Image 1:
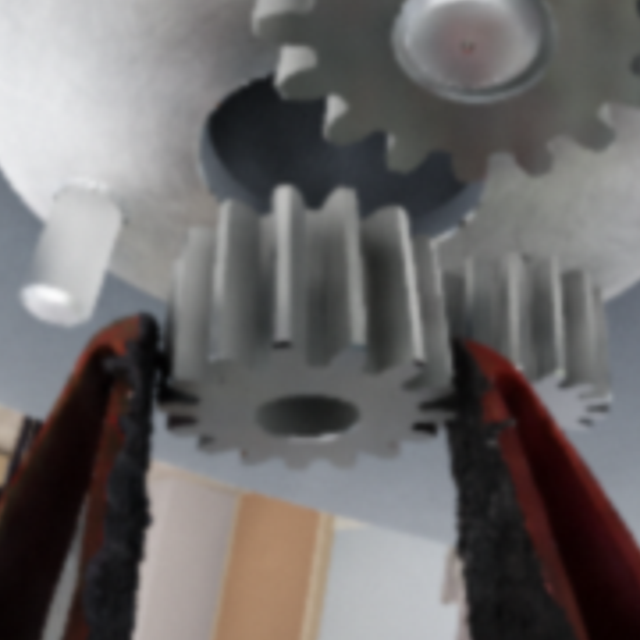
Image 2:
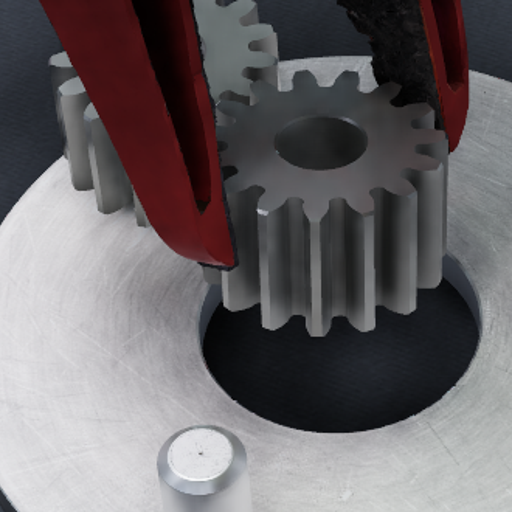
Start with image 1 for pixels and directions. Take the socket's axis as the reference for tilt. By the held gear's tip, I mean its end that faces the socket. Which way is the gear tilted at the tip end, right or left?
Left

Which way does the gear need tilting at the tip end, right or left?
Right

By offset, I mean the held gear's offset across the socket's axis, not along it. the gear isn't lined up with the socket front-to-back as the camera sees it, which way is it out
back, away from the camera

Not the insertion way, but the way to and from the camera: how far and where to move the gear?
1 mm closer to the camera

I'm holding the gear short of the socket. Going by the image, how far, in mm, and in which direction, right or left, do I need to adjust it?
4 mm, right

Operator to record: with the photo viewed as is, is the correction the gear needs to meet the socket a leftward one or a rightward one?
Rightward

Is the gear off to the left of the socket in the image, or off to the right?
It's off to the left.

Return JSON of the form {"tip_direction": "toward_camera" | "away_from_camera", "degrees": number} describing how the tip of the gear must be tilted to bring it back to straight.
{"tip_direction": "toward_camera", "degrees": 5.2}

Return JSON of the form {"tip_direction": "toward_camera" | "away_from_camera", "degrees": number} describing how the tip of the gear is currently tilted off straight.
{"tip_direction": "away_from_camera", "degrees": 5.2}
